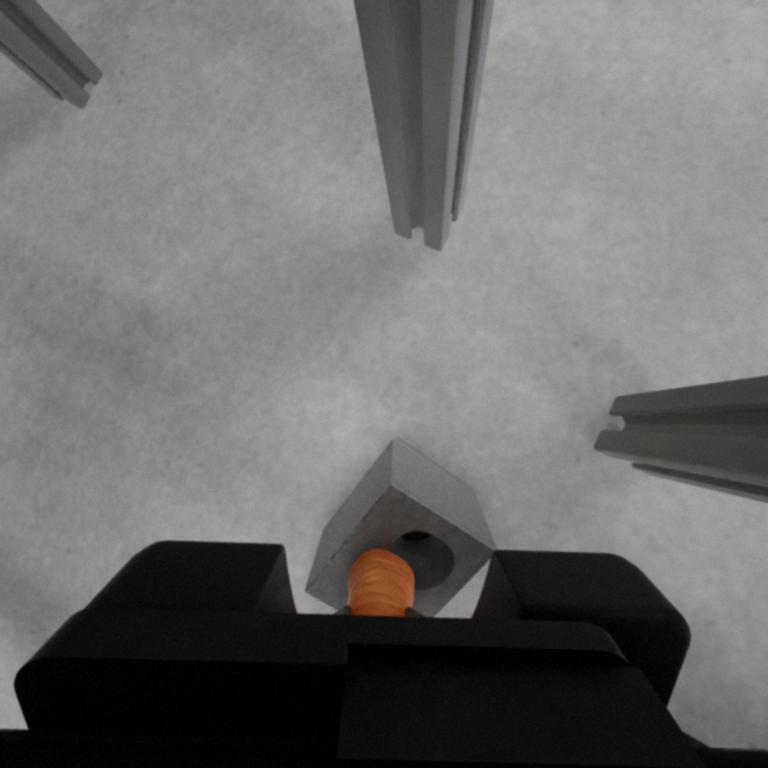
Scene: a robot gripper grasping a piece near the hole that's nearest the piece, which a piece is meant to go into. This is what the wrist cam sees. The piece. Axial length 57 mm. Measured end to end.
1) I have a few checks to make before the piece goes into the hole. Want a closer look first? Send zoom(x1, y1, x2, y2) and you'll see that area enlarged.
zoom(270, 460, 510, 700)
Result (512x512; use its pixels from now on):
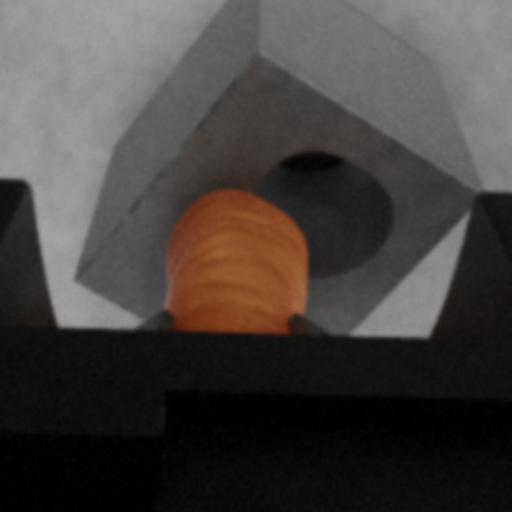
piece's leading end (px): [234, 249]
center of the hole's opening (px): [316, 216]
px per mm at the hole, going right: 4.6
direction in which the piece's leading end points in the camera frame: [0.02, -0.18, 0.98]

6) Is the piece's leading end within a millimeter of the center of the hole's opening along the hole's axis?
yes
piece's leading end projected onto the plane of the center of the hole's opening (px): [234, 246]
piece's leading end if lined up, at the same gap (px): [316, 219]

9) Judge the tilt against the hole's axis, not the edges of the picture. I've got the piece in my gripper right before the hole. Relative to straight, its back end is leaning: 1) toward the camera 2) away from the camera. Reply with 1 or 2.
1

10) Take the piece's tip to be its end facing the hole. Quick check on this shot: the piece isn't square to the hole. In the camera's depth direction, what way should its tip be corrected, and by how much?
Toward the camera, 5°

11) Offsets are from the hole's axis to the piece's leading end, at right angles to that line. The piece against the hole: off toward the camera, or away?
away

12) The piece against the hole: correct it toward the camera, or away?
toward the camera
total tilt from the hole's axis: 5 degrees
